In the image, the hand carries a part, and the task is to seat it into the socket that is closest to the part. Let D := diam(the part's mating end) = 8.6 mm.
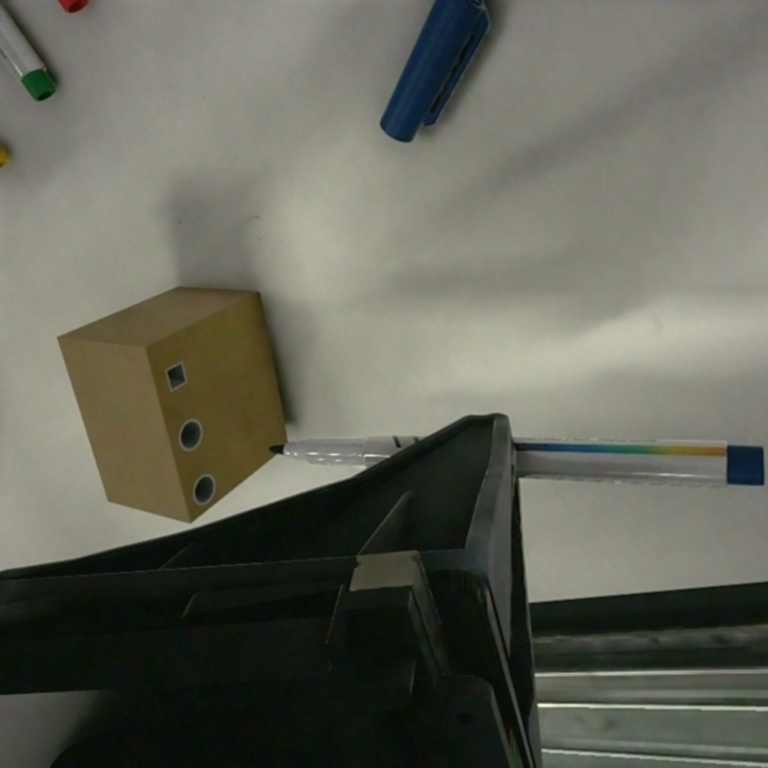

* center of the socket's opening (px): x=190, y=435
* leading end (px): x=269, y=449
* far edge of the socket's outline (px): x=200, y=436
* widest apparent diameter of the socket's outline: 28 px
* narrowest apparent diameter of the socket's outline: 19 px
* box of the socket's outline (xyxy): [180, 421, 200, 448]
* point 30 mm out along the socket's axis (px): x=261, y=448
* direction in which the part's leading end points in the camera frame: [-0.88, 0.02, 0.47]
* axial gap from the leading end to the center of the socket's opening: 34.8 mm
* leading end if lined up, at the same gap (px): x=273, y=450
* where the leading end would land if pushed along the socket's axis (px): x=186, y=433
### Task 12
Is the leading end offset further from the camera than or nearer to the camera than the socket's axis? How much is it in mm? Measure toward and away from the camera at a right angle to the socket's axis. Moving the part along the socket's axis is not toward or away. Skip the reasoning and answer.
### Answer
2.2 mm nearer
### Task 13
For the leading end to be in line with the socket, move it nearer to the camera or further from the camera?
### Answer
further
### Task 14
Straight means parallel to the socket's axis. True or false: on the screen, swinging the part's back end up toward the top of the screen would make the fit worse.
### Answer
True
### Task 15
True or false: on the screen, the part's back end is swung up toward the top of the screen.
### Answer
True
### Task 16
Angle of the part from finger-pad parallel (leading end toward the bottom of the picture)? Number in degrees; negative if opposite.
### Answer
-0.2
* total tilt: 7.1 deg
